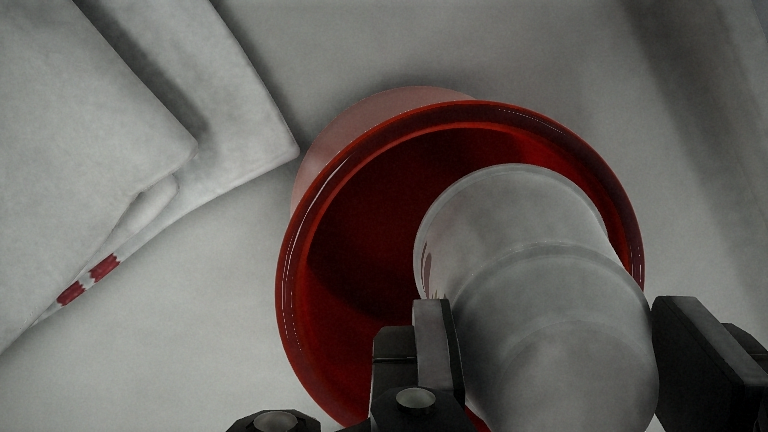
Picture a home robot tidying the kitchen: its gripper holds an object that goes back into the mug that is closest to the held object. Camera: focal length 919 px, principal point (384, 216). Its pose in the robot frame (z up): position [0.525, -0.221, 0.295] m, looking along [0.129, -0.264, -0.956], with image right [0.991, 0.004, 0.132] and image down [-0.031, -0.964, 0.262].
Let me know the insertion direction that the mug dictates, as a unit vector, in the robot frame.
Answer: [0.00, 0.00, -1.00]

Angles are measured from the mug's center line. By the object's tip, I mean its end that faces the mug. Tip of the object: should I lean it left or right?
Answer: Left.

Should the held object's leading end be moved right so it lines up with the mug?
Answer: no

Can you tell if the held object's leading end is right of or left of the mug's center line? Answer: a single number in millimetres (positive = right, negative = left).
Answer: 9

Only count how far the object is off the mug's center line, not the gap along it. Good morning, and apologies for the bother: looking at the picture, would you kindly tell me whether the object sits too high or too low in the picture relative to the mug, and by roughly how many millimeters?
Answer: Too high, by 10 mm

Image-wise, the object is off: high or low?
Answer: High

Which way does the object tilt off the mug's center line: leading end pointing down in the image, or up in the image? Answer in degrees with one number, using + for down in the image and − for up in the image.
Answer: -1

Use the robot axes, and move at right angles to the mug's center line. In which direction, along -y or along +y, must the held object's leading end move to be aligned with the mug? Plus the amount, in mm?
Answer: -y, 10 mm

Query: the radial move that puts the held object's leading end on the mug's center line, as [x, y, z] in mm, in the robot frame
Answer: [-9.4, -10.3, 0.0]
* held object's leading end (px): (510, 257)
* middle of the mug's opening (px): (462, 290)
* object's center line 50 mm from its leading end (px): (550, 346)
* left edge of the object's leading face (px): (412, 257)
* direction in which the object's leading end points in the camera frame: [-0.01, -0.28, 0.96]
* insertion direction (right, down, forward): [-0.13, -0.26, 0.96]
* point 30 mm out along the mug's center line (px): (493, 338)
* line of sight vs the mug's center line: 24°

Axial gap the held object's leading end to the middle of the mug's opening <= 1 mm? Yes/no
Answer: no
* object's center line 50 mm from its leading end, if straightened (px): (582, 341)
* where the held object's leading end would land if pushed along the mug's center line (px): (502, 248)
